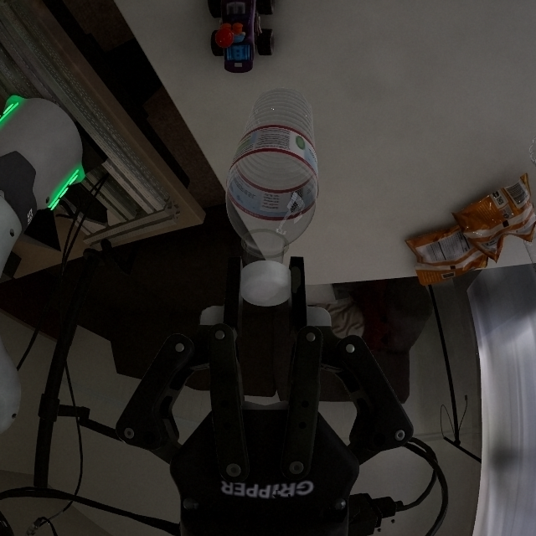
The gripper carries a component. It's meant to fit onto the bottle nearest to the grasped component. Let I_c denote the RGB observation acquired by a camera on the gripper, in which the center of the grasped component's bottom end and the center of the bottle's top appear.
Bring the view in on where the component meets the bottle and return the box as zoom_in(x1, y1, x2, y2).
zoom_in(210, 220, 310, 320)
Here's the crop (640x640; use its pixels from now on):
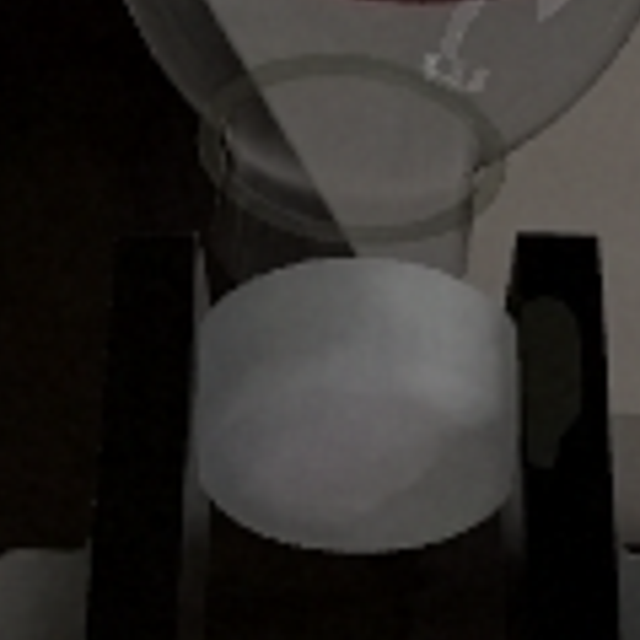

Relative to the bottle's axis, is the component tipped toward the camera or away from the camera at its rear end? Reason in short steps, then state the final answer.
Leading end at x=358, y=360
10 mm back along its center line: x=356, y=458
If it were straight, that would be at x=346, y=465
The difference has a component of 6.3 px toward the camera
At about 5.39 px/mm, that's 6.3 / 5.39 = 1.2 mm
Its rear end leans asin(1.2 / 10) = 7° that way, so its leading end points away from the camera
Final answer: Toward

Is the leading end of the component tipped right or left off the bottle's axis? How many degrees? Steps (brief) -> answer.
Leading end at x=358, y=360
10 mm back along its center line: x=356, y=458
If it were straight, that would be at x=346, y=465
The difference has a component of 9.6 px right
At about 12.2 px/mm, that's 9.6 / 12.2 = 0.8 mm
Its rear end leans asin(0.8 / 10) = 5° that way, so its leading end points left
Final answer: 5° left

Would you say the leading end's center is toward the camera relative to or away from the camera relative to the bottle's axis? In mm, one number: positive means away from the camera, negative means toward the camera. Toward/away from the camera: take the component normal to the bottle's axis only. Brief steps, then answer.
Leading end at x=358, y=360, bottle at x=338, y=252
Gap along the axis ≈ 8.8 mm
Pushed straight on, it lands at x=368, y=273
Its miss has a component of 17.0 px away from the camera
Scale that way ≈ 6.22 px/mm
Offset = 17.0 / 6.22 = 2.7 mm
Final answer: 2.7

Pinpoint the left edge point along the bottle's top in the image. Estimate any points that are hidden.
x=209, y=236

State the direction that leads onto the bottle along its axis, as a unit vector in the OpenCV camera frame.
[0.10, -0.85, 0.52]

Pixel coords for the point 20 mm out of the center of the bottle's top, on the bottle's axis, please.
x=311, y=459

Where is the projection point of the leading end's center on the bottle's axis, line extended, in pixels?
x=327, y=340
